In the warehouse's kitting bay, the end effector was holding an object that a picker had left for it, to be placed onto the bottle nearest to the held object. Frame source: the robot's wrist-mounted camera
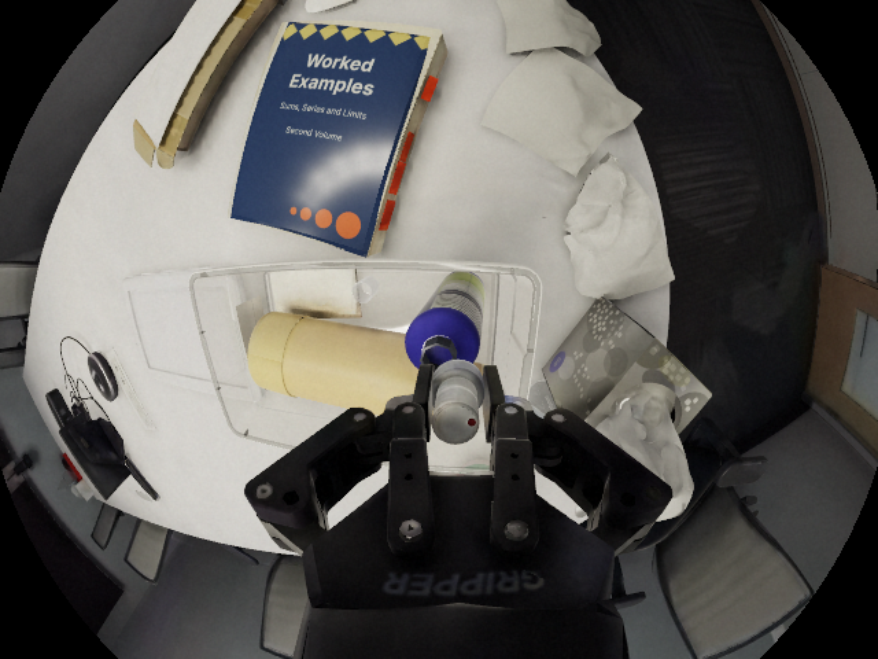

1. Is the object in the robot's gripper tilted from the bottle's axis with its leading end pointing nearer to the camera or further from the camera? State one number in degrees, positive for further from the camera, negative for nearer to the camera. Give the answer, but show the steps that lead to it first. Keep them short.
If it were straight, the object would be seen about 31° from end-on
It's seen about 19° from end-on
Its tail end leans 31 - 19 = 12° nearer to the camera, so its leading end points further from the camera
So: 12

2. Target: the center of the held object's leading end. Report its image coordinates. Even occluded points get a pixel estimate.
[457, 384]

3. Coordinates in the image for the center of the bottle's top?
[437, 360]

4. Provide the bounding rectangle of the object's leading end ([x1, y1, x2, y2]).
[431, 359, 483, 408]

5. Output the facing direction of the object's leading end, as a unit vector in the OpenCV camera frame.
[0.04, -0.16, 0.99]

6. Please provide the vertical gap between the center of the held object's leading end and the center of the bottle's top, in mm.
29.5 mm

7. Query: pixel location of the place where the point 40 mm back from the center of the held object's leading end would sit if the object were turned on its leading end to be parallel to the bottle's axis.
[453, 433]

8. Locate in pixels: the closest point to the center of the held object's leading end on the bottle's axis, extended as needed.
[432, 384]

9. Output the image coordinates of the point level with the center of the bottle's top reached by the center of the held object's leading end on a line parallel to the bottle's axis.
[459, 359]
